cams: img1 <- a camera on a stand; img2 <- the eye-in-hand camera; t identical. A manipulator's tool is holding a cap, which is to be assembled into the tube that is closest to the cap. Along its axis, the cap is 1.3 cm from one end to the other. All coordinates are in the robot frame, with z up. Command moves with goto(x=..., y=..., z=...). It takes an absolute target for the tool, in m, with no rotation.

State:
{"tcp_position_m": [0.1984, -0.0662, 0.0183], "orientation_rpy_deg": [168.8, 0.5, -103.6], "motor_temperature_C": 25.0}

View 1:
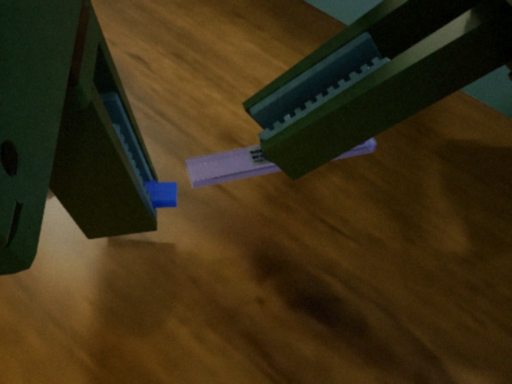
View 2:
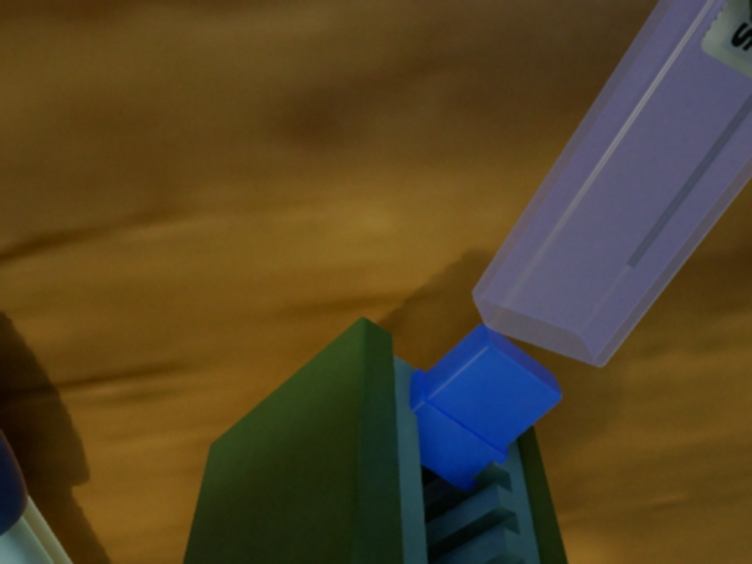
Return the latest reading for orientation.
[168.8, 0.5, -103.6]
